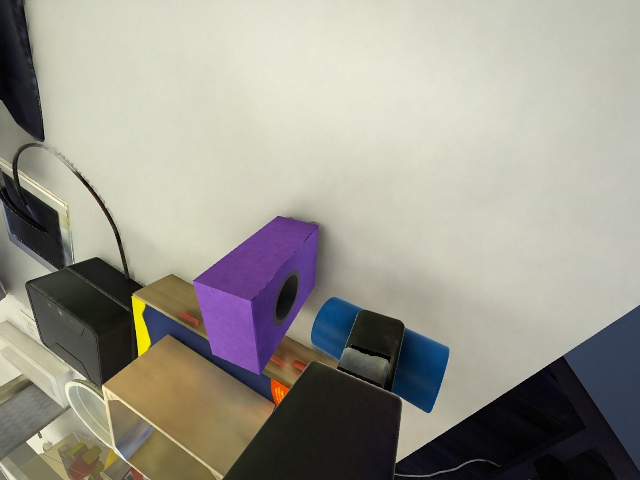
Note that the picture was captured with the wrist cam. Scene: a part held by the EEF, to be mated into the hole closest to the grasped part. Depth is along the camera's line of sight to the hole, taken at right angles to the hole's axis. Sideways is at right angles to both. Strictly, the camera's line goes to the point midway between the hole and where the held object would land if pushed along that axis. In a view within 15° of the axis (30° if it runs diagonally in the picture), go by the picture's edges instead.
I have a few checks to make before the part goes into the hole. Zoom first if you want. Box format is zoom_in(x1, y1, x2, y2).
zoom_in(200, 140, 540, 480)
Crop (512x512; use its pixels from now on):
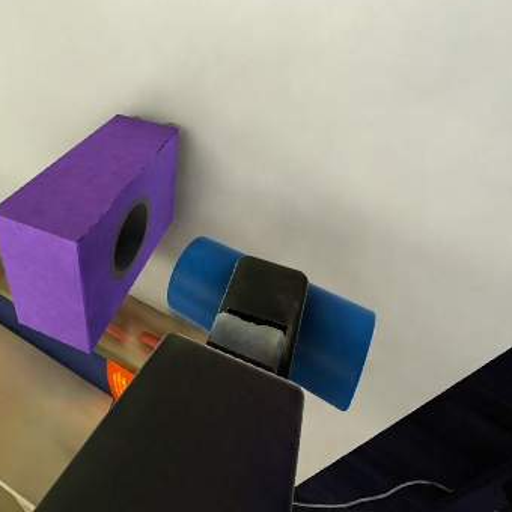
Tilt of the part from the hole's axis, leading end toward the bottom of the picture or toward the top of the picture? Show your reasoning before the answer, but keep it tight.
Leading end at [188, 271]
50 mm back along its center line: [325, 342]
If it were straight, that would be at [329, 319]
The difference has a component of 21.7 px toward the bottom of the picture
At about 3.33 px/mm, that's 21.7 / 3.33 = 6.5 mm
Its rear end leans asin(6.5 / 50) = 7° that way, so its leading end points toward the top of the picture
=> up
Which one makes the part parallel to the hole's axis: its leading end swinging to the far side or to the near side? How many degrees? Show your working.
If it were straight, the part would be seen about 80° from end-on
It's seen about 68° from end-on
Its rear end leans 80 - 68 = 12° to the near side, so its leading end points to the far side
=> near side, 12°
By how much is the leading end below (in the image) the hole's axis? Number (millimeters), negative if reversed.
+5.8
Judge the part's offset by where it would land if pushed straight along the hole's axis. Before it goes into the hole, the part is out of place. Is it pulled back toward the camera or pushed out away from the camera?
Pulled back
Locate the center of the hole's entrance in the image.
[132, 236]
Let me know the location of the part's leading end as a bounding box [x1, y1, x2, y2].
[165, 234, 208, 309]
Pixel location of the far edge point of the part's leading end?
[201, 276]
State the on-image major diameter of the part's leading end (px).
81 px
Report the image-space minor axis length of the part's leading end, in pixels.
29 px
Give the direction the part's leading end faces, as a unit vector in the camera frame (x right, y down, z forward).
[-0.82, -0.27, 0.49]
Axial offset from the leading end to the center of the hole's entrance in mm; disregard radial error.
32.8 mm
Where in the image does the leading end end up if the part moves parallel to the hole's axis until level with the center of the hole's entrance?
[111, 244]
